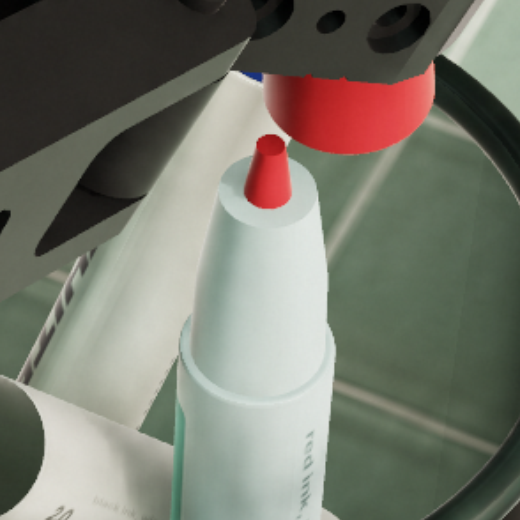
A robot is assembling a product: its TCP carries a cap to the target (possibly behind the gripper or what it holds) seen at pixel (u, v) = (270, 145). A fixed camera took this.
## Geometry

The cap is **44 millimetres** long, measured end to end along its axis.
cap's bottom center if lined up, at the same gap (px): (273,111)
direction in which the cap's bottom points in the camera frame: [0.04, 0.64, 0.77]
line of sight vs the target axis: 42°
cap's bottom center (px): (348,89)
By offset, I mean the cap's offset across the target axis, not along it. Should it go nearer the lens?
Yes
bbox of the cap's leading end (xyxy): [262, 24, 434, 155]
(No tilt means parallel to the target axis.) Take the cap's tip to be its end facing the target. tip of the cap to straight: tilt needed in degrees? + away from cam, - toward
-2°
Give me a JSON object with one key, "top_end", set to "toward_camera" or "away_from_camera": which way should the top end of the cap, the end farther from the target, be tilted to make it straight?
{"top_end": "away_from_camera"}
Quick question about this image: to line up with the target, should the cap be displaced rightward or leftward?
It should be displaced leftward.
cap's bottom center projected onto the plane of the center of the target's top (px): (345,123)
